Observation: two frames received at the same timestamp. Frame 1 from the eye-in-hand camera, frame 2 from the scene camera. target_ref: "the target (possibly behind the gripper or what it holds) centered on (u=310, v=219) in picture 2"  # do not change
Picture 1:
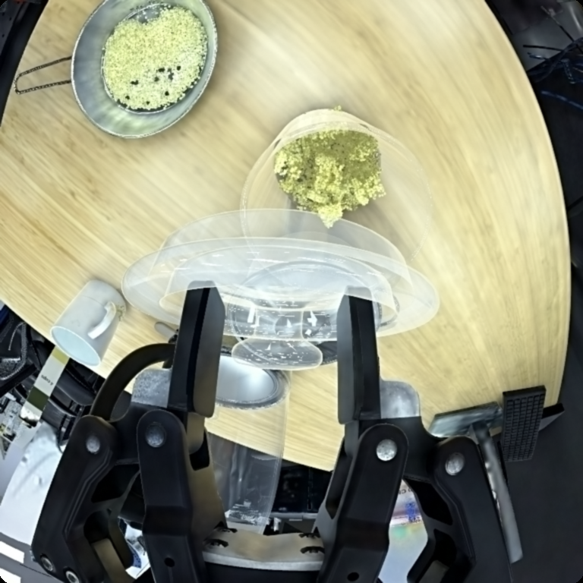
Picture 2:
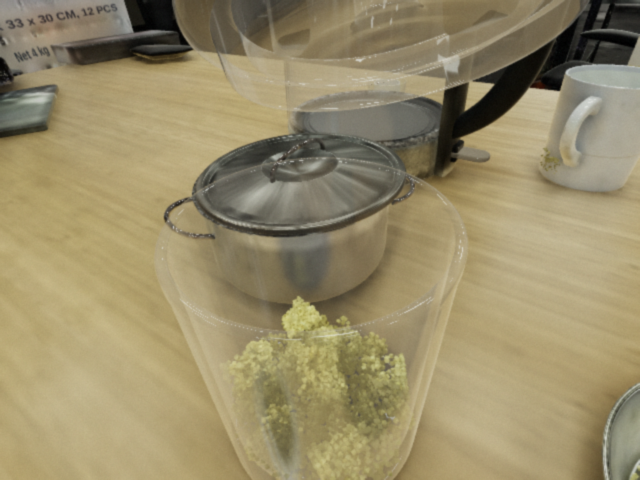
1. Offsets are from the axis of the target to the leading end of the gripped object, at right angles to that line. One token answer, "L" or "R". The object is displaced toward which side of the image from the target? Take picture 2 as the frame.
R
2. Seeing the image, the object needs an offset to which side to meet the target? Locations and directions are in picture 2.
The left
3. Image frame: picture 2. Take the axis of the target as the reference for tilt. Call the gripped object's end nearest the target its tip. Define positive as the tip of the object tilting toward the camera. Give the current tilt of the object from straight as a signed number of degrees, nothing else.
31
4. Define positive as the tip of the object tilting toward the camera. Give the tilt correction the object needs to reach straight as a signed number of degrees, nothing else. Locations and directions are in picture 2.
-31
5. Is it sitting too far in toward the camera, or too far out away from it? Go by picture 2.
Too far out away from it
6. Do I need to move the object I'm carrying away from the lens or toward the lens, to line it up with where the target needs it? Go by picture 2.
I need to move it toward the lens.
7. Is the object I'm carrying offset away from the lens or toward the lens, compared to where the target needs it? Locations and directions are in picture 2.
It's offset away from the lens.
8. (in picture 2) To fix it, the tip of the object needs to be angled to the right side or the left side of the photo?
It needs to be angled to the left side.
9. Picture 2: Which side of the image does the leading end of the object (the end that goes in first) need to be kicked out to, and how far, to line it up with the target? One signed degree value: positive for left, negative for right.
8°
